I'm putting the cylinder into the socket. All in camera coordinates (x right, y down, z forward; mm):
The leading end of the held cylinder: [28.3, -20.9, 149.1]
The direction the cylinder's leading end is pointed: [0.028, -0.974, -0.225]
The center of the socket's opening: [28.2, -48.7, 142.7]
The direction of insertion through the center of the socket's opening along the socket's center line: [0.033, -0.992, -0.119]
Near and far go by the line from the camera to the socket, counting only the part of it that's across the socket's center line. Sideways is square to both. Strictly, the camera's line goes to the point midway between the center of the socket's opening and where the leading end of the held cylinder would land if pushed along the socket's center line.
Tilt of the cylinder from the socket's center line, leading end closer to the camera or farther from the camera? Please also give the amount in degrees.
6 degrees closer
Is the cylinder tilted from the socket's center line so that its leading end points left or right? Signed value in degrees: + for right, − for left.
1
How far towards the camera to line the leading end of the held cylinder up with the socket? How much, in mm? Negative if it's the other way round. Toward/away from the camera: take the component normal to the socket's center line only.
3
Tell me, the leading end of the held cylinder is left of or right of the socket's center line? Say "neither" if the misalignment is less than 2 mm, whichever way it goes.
neither
